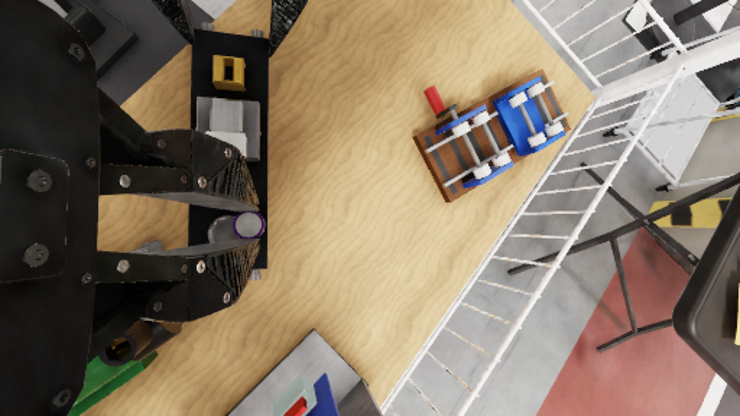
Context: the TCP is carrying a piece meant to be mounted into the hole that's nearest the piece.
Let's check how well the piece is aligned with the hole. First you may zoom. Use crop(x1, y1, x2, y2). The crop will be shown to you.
crop(170, 160, 320, 310)
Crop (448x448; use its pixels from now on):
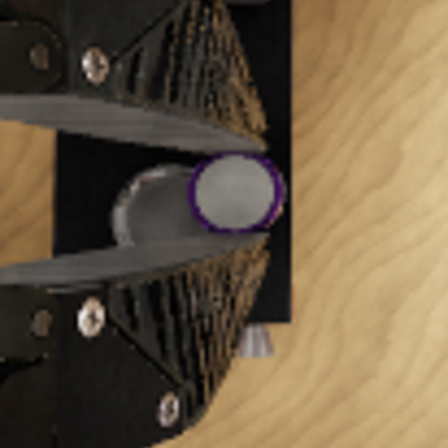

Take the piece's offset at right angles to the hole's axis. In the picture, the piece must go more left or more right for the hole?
More left

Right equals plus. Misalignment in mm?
14.1 mm
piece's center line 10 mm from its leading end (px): (235, 192)

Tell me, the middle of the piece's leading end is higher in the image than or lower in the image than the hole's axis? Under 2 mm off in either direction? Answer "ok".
higher

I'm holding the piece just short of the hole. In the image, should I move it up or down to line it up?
down

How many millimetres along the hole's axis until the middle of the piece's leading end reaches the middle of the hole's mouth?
Unclear from nearly end-on: about 2 to 26 mm. A look from the side would settle it.
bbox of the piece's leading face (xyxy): [192, 150, 284, 236]
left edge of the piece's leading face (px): (192, 193)
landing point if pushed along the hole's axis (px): (242, 192)
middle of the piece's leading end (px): (239, 192)

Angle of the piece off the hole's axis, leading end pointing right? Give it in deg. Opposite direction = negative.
-0.5
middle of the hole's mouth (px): (171, 219)
